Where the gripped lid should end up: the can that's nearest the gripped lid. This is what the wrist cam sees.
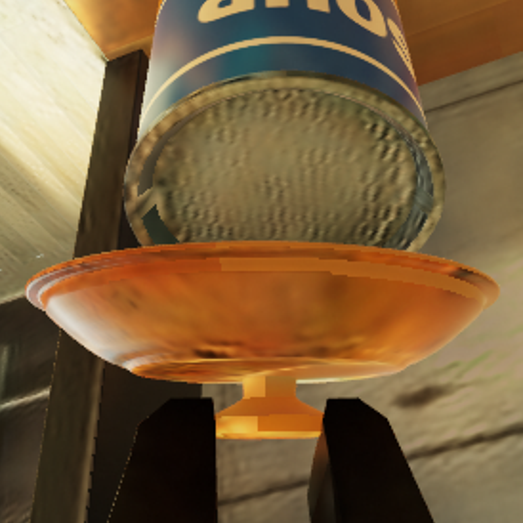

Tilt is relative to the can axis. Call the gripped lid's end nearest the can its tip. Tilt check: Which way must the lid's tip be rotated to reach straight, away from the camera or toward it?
The tip must be rotated 26° away from the camera.
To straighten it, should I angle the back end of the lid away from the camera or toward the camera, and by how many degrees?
Toward the camera, 26 degrees
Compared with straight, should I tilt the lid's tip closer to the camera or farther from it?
Farther from the camera.
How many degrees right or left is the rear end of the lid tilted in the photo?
2° left.
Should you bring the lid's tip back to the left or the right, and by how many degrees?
The left, 2°
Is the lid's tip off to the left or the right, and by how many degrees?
The right, 2°
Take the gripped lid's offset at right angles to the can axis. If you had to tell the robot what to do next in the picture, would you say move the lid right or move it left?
I'd say move it right.
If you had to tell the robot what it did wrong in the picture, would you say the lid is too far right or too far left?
I'd say it's too far left.
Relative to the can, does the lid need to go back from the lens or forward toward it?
Back from the lens, 0.9 mm.
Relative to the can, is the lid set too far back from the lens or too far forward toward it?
Too far forward toward the lens, 0.9 mm.
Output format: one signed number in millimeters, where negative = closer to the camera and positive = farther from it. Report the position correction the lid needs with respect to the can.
0.9
